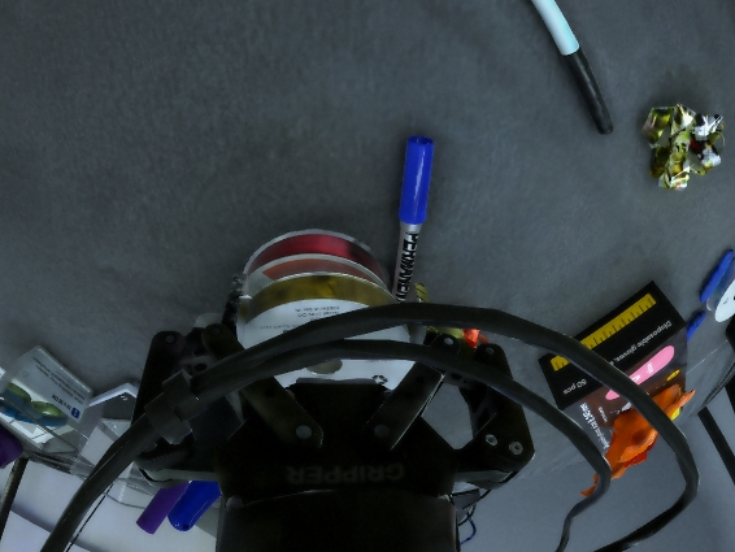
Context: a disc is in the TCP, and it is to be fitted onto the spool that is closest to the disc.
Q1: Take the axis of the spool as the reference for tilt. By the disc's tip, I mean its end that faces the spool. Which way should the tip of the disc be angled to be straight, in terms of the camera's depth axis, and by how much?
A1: Away from the camera, 2°

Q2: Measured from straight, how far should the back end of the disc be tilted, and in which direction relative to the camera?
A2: 2°, toward the camera

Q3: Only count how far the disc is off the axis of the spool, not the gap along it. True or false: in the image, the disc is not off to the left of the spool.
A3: True

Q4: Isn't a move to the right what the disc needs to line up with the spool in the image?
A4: No
